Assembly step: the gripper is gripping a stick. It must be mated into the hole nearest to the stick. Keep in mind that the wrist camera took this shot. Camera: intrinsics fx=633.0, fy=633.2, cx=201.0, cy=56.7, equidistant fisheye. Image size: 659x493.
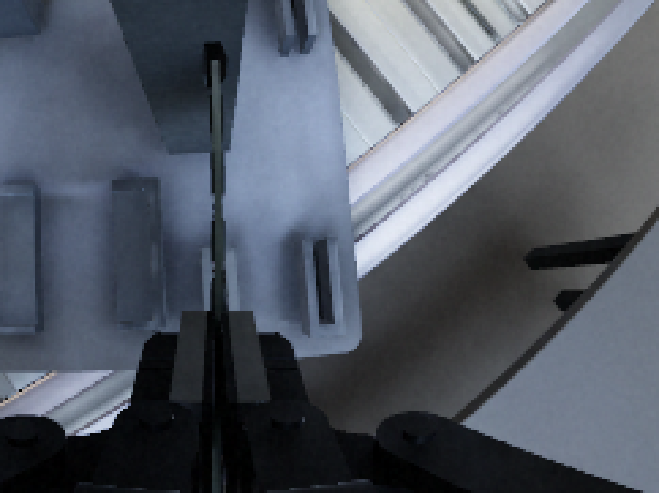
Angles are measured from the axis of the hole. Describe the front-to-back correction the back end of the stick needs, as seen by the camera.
Leaning toward the camera

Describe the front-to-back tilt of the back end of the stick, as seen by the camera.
Leaning away from the camera

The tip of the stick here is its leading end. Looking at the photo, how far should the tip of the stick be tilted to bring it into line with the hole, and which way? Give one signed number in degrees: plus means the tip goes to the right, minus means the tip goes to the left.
-3°
